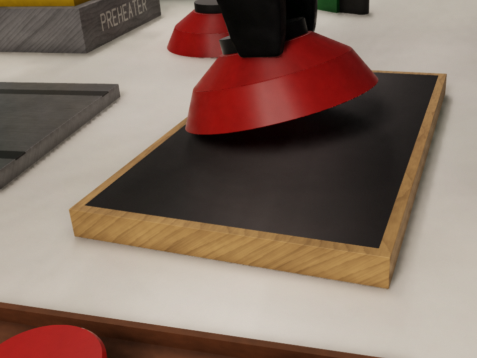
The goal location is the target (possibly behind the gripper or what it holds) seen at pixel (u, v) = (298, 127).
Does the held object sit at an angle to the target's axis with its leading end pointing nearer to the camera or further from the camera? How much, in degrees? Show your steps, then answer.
If it were straight, the held object would be seen about 71° from end-on
It's seen about 80° from end-on
Its top leans 80 - 71 = 9° further from the camera, so its leading end points nearer to the camera
Answer: Nearer, 9°
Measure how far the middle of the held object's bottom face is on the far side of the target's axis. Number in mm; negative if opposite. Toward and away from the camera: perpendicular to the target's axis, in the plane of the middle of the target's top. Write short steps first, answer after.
Leading end at (280, 102), target at (298, 127)
Gap along the axis ≈ 17.2 mm
Pushed straight on, it lands at (281, 131)
Its miss has a component of 4.2 px nearer to the camera
Scale that way ≈ 0.67 px/mm
Offset = 4.2 / 0.67 = 6.3 mm
Answer: -6.3
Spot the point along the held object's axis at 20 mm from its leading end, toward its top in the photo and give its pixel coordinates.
(271, 65)
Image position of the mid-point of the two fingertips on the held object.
(275, 44)
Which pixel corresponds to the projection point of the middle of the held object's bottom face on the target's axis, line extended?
(297, 97)
